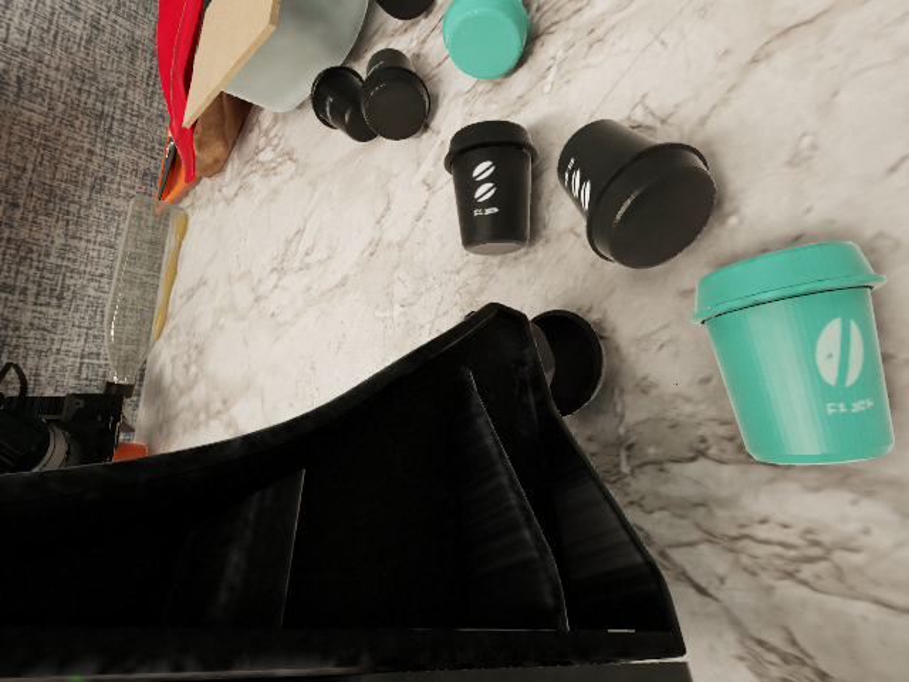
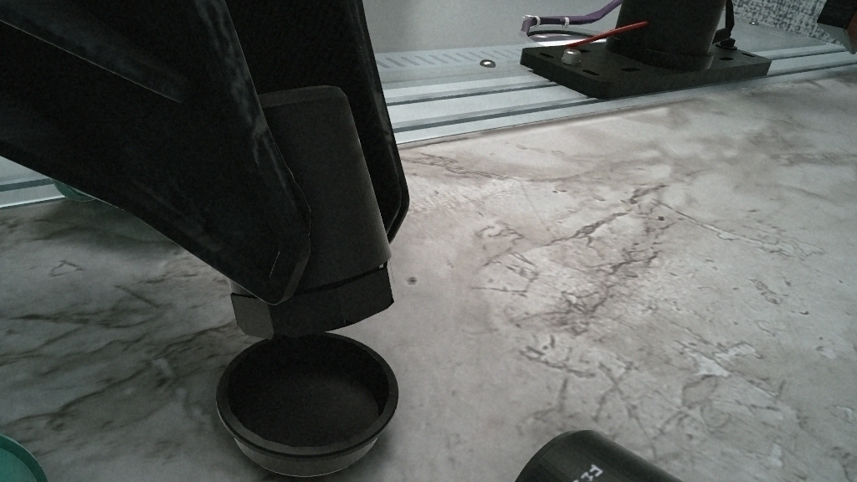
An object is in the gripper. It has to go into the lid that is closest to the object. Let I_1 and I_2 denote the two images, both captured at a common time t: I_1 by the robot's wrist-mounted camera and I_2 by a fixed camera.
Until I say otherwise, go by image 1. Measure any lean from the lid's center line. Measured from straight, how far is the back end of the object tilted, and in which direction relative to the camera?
9°, toward the camera
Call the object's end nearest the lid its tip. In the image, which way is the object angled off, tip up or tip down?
Tip up
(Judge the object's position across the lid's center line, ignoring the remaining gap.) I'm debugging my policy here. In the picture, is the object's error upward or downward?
Downward
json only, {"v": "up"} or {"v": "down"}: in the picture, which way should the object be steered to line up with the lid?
{"v": "up"}
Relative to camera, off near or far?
Far
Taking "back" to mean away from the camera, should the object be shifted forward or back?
forward
